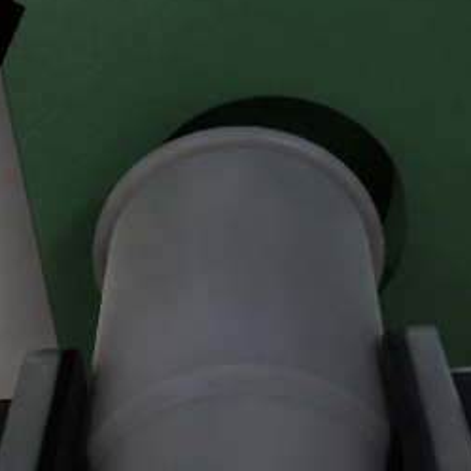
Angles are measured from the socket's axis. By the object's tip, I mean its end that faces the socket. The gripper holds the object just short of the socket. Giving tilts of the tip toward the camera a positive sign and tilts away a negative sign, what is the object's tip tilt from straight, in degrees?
+4.8°

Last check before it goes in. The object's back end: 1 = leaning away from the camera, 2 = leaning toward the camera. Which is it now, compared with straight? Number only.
1

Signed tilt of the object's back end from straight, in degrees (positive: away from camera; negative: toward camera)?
+4.8°

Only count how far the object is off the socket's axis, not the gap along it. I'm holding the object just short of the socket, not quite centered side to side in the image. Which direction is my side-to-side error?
Leftward.

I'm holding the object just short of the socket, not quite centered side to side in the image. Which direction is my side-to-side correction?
Rightward.

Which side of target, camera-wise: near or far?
Near.

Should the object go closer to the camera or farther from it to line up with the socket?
Farther
